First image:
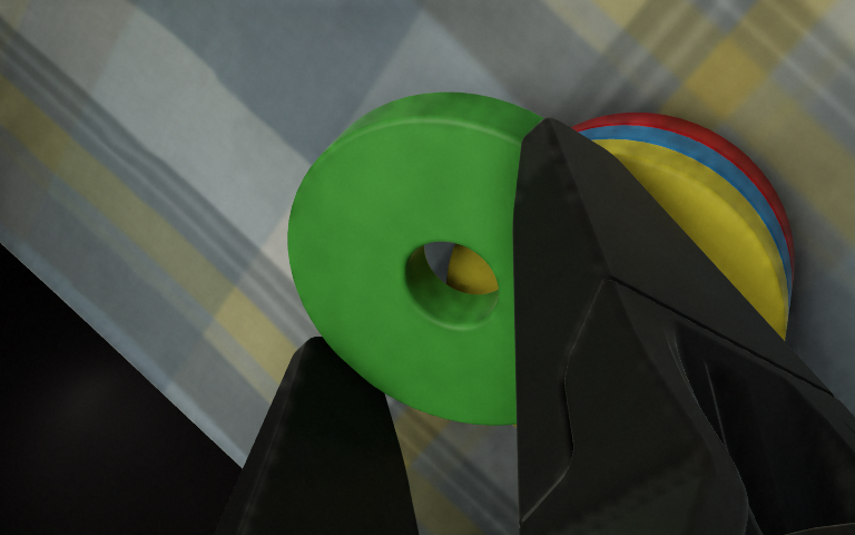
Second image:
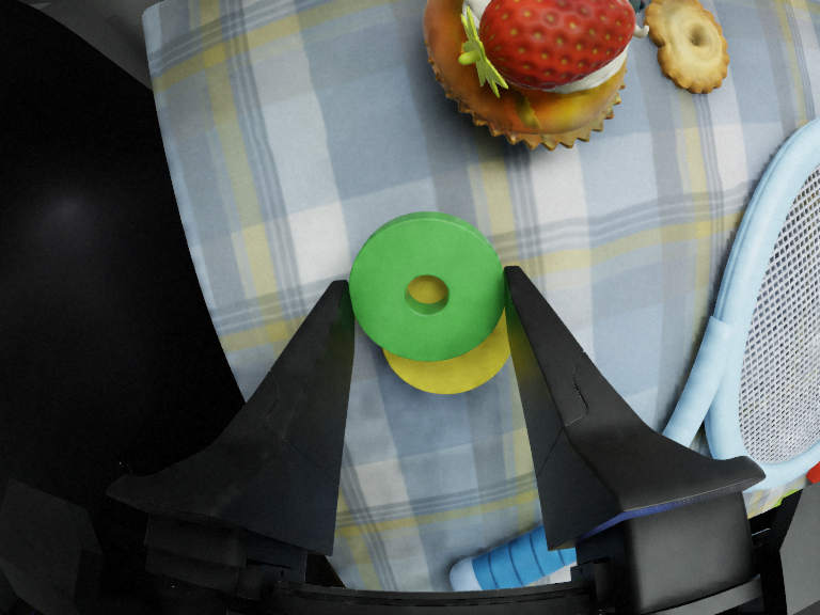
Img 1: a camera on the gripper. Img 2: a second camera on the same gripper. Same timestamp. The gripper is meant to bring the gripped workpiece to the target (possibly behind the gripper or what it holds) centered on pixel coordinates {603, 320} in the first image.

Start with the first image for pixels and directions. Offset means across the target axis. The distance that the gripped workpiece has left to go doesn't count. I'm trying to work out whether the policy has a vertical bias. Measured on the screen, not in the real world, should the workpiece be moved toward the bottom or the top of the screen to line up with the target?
Bottom
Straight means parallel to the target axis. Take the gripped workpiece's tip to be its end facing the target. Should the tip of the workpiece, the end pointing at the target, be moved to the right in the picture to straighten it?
Yes
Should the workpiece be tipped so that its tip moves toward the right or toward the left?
Its tip should move toward the right.
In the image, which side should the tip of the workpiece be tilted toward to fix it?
Right
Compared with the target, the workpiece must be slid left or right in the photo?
Right
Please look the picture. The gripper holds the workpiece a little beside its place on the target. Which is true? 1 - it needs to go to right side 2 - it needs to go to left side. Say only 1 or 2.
1
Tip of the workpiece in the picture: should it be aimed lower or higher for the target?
lower
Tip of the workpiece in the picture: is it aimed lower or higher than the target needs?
higher
